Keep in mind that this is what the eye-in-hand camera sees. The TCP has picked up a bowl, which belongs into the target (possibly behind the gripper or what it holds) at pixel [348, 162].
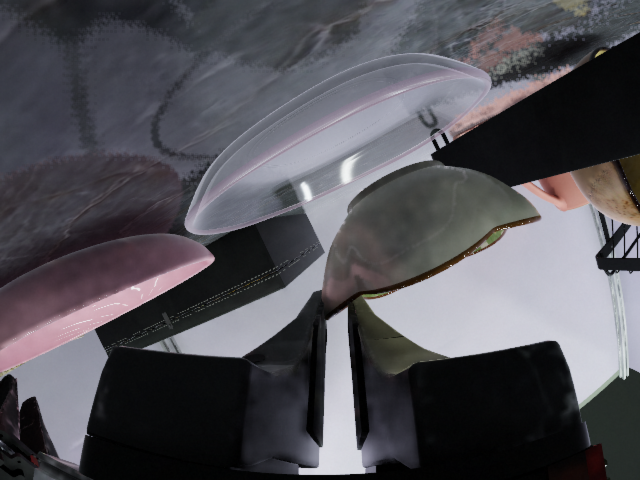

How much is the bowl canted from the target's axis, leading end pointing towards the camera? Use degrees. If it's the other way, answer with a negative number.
-15

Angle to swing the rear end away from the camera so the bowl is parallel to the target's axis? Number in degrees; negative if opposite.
15
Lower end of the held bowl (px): [396, 189]
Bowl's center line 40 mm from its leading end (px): [434, 268]
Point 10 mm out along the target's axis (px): [358, 181]
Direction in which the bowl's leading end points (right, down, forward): [-0.37, -0.90, 0.24]
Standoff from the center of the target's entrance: 20.8 mm
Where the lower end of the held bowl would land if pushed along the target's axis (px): [375, 149]
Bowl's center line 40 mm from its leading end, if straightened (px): [431, 266]
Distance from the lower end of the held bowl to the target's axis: 14.2 mm
